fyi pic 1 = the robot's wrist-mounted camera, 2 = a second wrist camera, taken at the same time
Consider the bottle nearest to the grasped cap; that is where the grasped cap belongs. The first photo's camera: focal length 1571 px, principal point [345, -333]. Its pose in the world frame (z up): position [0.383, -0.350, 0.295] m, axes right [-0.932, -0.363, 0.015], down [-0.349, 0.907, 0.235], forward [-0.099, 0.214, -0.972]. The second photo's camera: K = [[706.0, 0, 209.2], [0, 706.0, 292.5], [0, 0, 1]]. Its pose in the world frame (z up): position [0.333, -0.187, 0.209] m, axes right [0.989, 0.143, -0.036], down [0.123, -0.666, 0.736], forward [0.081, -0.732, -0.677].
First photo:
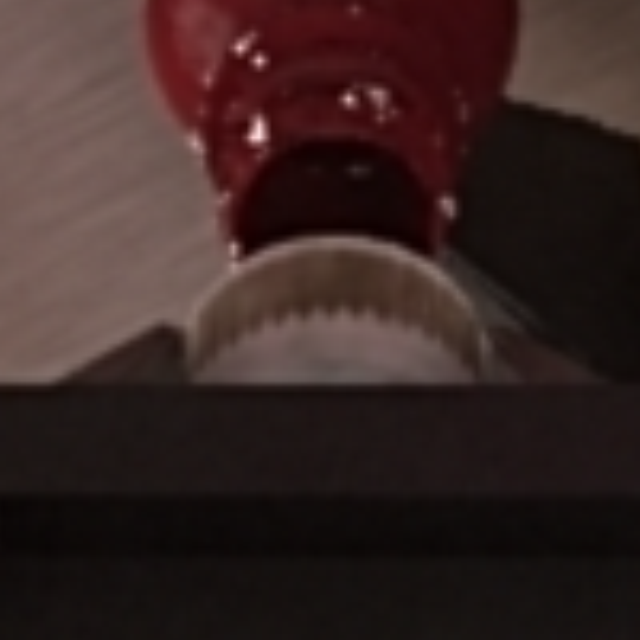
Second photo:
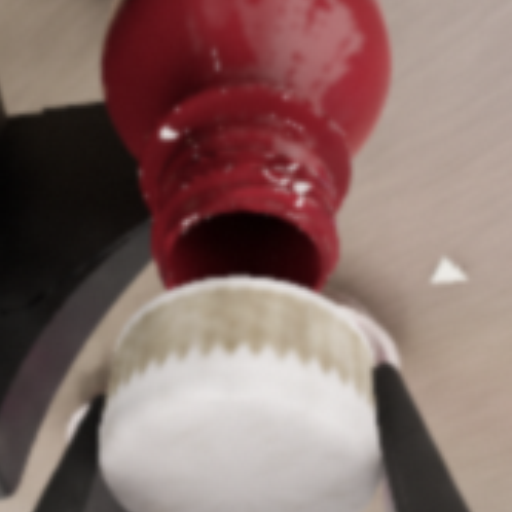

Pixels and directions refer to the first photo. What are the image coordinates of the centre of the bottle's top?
[335, 222]

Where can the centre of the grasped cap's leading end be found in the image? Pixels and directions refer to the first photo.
[332, 360]

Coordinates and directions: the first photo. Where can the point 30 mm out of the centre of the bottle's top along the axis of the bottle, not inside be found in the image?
[338, 409]

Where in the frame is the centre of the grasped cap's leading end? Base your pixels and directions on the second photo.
[242, 371]

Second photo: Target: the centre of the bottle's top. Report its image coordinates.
[243, 270]

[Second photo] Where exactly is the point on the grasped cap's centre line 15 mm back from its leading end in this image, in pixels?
[238, 482]

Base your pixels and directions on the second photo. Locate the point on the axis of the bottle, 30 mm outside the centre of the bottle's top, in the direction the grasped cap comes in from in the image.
[242, 463]

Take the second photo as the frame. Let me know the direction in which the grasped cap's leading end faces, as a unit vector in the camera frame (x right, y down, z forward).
[0.07, -0.67, 0.74]

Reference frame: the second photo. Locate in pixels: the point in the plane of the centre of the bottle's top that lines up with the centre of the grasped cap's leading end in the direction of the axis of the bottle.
[243, 255]

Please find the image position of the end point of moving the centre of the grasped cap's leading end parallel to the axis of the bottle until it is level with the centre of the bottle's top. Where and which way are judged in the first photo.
[331, 244]

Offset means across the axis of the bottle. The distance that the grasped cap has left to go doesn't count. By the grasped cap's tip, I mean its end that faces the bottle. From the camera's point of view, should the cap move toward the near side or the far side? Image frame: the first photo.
Toward the near side.

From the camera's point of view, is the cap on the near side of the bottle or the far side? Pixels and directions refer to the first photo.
The far side.

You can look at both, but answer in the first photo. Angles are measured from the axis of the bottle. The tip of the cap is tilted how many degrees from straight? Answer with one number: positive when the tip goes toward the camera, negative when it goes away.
+5°

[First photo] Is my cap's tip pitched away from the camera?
No.

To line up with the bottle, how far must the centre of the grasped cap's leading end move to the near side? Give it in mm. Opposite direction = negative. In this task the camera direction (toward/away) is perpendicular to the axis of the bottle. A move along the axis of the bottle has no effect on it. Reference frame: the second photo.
-2.8

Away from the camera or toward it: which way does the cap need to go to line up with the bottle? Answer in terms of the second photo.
away
